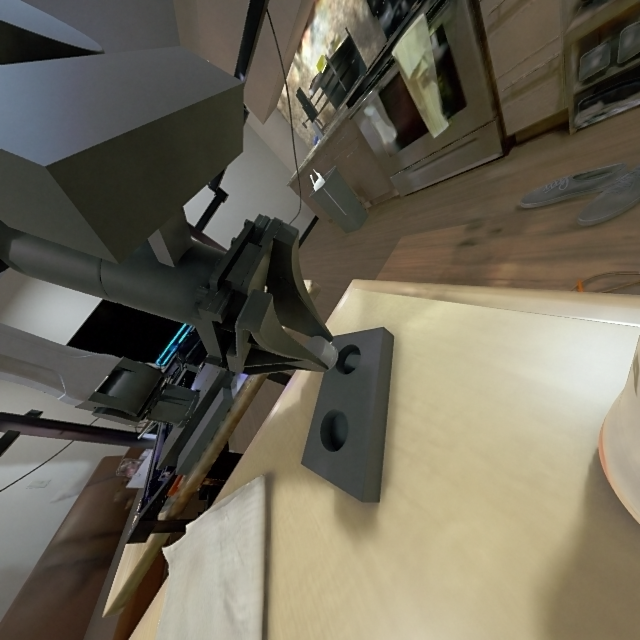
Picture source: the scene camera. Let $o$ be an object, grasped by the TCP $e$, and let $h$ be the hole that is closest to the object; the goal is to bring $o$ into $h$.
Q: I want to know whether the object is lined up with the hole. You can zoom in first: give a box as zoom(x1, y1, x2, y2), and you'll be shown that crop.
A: zoom(280, 300, 380, 400)
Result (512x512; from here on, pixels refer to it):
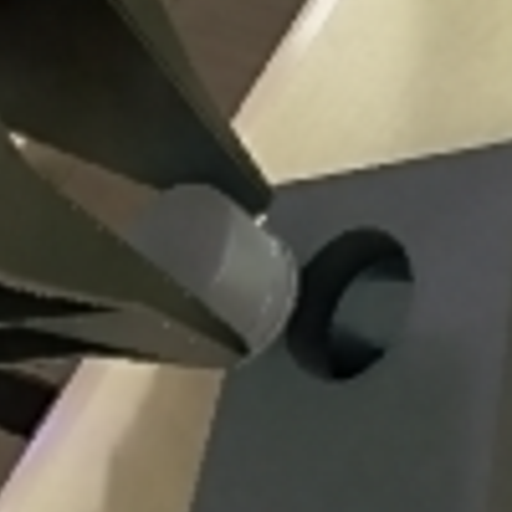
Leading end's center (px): [232, 296]
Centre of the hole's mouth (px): [346, 301]
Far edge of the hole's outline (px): [298, 275]
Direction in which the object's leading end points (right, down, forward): [0.57, 0.53, 0.62]
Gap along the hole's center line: 10.8 mm
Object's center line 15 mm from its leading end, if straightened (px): [181, 268]
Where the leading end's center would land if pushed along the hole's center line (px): [267, 315]
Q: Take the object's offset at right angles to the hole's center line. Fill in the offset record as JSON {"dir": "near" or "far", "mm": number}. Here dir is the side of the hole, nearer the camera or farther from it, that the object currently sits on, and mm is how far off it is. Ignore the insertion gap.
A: {"dir": "far", "mm": 19.3}
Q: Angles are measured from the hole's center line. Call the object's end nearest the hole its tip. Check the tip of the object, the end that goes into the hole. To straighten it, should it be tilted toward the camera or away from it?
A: Toward the camera
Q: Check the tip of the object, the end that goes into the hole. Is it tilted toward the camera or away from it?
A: Away from it
